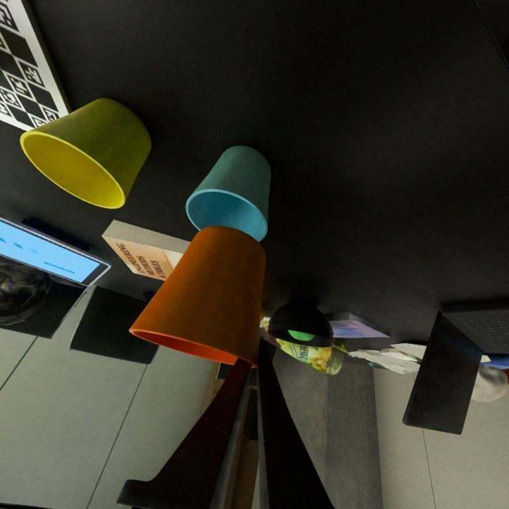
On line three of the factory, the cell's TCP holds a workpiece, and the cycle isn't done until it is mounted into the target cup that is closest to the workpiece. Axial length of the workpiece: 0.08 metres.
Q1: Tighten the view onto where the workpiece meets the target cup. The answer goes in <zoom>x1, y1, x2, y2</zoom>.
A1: <zoom>130, 120, 380, 370</zoom>
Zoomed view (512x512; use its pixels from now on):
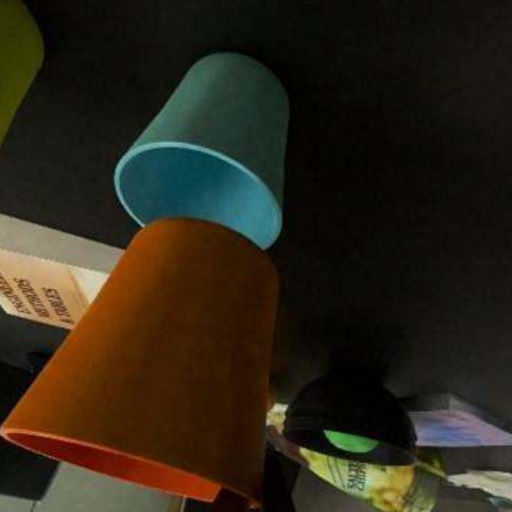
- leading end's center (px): (208, 262)
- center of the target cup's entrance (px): (197, 210)
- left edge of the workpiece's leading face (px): (141, 237)
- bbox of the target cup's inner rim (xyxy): [119, 147, 276, 255]
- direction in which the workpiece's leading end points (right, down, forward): [0.22, -0.81, 0.54]
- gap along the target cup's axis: 31 mm
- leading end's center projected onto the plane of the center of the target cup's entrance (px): (226, 203)
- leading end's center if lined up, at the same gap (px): (177, 266)
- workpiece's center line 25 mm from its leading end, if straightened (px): (190, 317)
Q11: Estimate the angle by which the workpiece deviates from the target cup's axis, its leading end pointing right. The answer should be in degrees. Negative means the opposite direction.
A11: +2
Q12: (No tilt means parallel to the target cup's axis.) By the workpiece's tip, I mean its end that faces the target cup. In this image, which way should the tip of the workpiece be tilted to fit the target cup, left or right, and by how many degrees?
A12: Left, 2 degrees
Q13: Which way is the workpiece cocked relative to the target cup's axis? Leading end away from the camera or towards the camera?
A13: away
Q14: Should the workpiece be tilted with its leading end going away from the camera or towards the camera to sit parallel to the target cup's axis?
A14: towards
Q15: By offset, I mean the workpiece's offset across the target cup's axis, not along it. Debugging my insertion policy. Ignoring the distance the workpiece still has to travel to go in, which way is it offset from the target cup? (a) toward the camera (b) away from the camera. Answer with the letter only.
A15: a
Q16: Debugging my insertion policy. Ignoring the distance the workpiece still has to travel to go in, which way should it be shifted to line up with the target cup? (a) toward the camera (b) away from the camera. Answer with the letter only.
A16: b
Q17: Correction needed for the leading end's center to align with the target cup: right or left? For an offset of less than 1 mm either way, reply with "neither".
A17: left
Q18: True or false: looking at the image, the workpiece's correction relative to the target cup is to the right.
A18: False
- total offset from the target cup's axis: 17 mm
